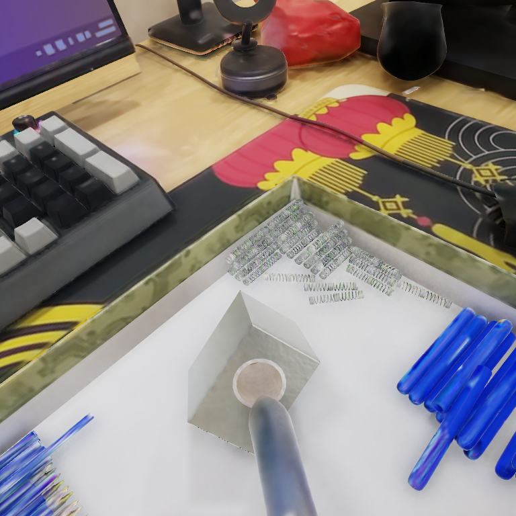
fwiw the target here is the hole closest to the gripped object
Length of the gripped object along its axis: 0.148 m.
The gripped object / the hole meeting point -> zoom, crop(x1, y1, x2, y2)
crop(130, 336, 310, 516)
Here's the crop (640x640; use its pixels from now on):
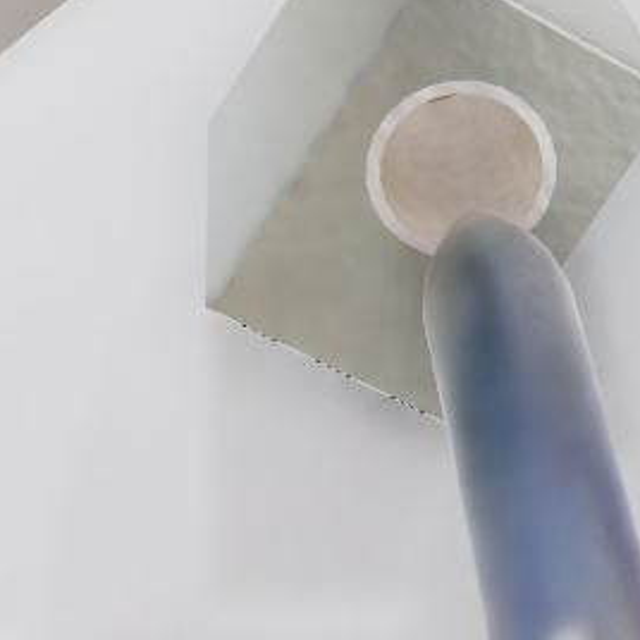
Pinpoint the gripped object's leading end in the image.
[479, 239]
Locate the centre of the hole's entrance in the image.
[462, 171]
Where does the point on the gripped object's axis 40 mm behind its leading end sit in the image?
[554, 532]
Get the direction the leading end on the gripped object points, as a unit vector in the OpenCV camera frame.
[-0.12, -0.21, 0.97]
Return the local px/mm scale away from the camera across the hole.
9.5
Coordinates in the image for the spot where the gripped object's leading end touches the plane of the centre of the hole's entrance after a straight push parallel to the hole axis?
[474, 219]
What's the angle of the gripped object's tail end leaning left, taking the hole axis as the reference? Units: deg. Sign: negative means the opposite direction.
1
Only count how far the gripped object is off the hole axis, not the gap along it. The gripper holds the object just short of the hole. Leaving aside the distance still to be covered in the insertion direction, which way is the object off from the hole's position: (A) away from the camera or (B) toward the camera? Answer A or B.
A
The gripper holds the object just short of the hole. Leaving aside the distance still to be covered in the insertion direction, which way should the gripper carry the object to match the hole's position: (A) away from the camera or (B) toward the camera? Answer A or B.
B
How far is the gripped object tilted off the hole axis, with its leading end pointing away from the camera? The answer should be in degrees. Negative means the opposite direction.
1
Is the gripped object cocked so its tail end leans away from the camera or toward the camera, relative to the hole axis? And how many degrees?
toward, 1°
